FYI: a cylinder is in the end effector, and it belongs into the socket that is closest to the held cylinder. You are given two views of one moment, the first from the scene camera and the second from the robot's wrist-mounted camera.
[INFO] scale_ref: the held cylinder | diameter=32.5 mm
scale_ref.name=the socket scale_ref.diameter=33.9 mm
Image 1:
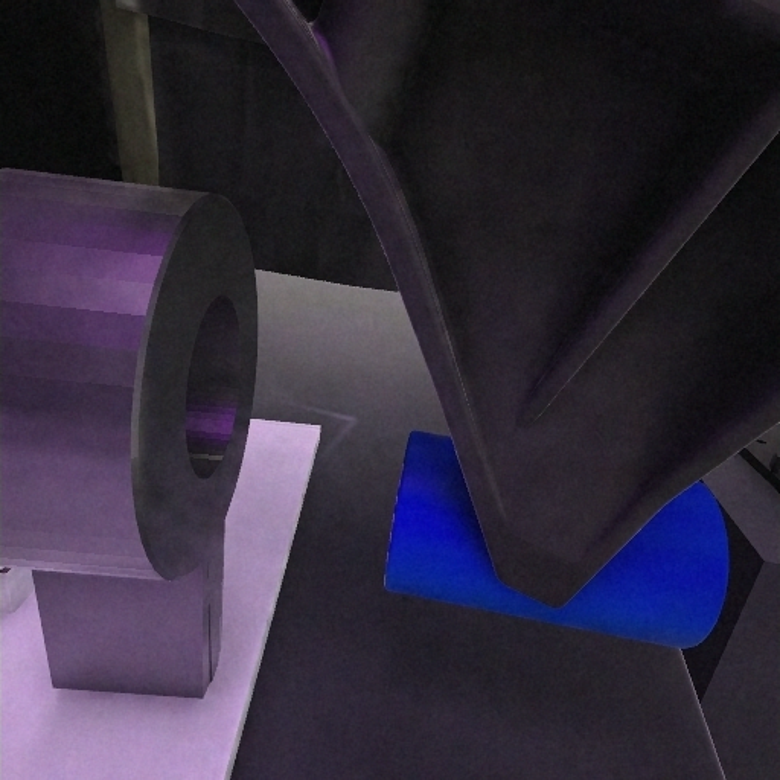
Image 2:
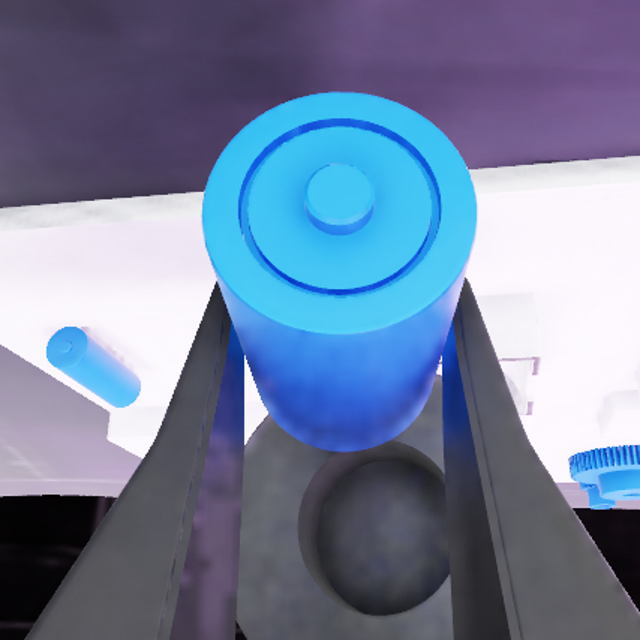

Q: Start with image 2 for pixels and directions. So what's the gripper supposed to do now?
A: Swing the cylinder's rear end 9 deg to the left, pivoting on its leading end. Shift the cylinder 1.1 mm to the right and 23.1 mm toward the bottom of the picture. Then slide it straight in.
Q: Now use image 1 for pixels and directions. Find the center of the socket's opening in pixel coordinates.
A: (217, 387)
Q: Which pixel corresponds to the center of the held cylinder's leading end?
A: (396, 506)
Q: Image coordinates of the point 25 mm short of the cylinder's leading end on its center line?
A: (516, 529)
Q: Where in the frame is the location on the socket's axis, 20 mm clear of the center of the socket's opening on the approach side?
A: (324, 398)
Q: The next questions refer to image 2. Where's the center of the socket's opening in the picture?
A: (378, 523)
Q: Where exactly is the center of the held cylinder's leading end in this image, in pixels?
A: (344, 360)
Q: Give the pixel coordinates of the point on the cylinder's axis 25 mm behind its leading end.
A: (342, 308)
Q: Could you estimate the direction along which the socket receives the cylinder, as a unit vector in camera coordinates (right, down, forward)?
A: [0.16, 0.46, 0.88]
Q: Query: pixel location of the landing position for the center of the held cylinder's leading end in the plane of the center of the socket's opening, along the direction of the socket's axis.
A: (371, 412)
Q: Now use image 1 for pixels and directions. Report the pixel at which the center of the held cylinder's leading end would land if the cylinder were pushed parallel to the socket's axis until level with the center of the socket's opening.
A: (219, 490)
